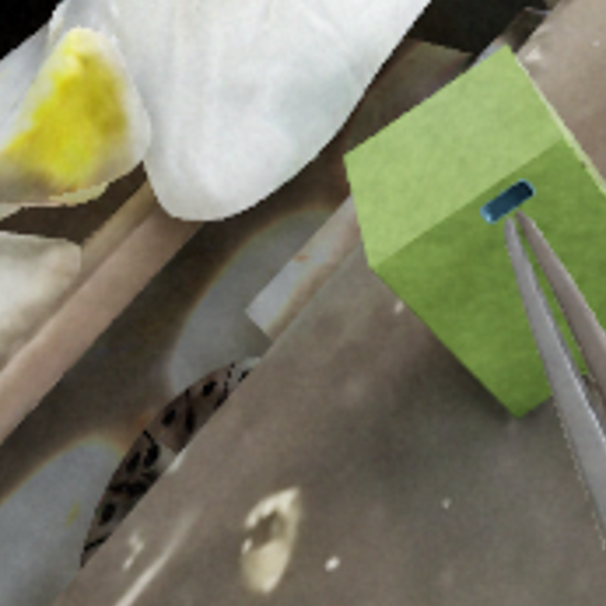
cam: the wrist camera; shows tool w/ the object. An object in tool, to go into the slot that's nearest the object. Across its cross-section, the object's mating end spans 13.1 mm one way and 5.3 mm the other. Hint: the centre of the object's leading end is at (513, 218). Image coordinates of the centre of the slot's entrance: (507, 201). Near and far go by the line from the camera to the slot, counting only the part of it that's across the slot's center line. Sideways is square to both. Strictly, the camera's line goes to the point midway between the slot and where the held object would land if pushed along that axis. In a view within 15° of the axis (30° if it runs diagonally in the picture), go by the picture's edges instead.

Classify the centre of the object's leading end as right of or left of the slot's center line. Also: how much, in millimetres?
left, 0.3 mm

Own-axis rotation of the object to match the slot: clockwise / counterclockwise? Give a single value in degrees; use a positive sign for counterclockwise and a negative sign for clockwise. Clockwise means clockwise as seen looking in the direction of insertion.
-2

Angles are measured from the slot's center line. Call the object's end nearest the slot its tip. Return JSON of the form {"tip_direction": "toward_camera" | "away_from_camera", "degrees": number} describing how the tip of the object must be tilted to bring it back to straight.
{"tip_direction": "away_from_camera", "degrees": 4}

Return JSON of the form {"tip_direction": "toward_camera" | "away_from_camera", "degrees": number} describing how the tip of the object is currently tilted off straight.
{"tip_direction": "toward_camera", "degrees": 4}
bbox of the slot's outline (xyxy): [478, 178, 534, 223]
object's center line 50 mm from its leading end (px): (589, 379)
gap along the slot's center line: 9.2 mm
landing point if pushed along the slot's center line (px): (503, 196)
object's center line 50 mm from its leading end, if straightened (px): (584, 368)
